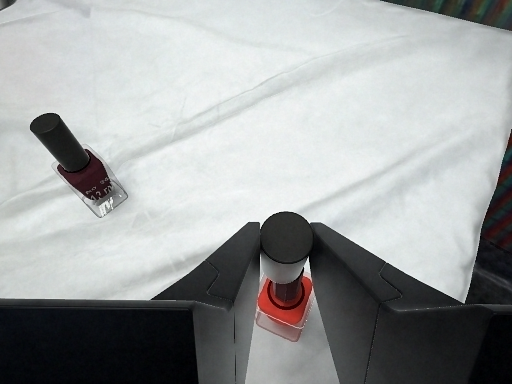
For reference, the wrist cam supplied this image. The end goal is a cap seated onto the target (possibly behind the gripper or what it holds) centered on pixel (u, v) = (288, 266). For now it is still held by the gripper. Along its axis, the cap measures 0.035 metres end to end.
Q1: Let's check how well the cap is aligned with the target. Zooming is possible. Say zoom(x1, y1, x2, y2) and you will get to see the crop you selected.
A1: zoom(220, 170, 360, 310)
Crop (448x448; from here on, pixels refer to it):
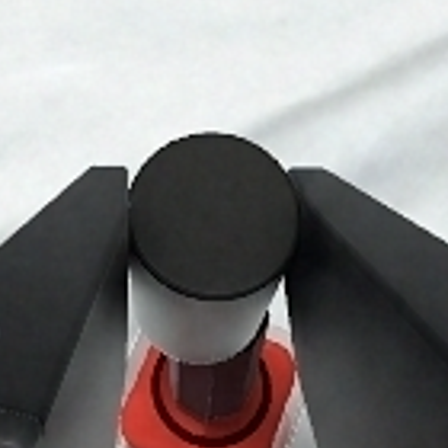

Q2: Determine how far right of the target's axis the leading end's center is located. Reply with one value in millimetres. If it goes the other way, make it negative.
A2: -3

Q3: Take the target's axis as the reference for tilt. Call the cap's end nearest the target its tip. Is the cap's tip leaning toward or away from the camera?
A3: It's leaning away from the camera.

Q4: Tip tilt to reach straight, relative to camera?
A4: 8° toward the camera.

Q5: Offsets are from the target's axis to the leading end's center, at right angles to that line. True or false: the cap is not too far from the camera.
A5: False

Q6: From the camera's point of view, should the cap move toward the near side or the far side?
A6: Toward the near side.
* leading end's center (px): (198, 296)
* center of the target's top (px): (219, 309)
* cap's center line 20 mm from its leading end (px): (205, 253)
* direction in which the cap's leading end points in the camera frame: [0.03, 0.43, 0.90]
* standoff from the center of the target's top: 1 mm
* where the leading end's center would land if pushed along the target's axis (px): (197, 300)
